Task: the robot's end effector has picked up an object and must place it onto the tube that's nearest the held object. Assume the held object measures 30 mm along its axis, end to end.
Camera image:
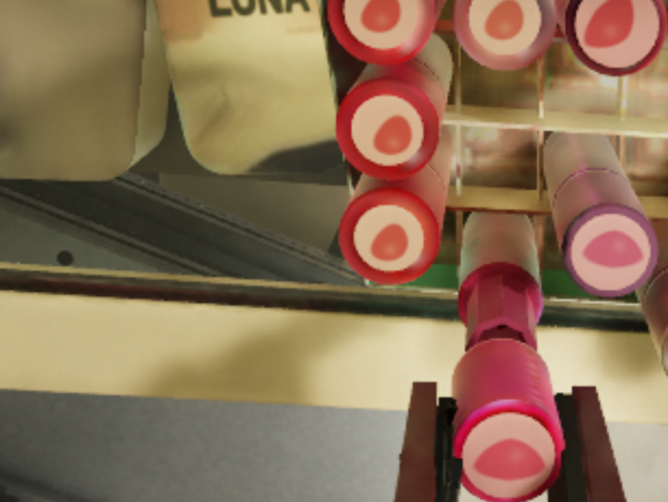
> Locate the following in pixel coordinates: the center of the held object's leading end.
[501, 384]
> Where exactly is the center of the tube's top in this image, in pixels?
[502, 350]
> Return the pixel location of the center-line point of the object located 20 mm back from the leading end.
[505, 429]
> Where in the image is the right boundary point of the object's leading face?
[550, 382]
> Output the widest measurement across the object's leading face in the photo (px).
100
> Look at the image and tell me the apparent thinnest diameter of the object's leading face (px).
92
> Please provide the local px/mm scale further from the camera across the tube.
5.2
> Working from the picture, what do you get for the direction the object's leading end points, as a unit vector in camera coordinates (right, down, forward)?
[-0.15, -0.32, 0.94]
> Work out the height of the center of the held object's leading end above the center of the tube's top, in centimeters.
1.15
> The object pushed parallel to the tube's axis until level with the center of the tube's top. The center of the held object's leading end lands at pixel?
[500, 361]
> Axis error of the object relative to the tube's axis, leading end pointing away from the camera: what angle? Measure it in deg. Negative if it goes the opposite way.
0
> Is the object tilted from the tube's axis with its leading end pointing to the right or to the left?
Left
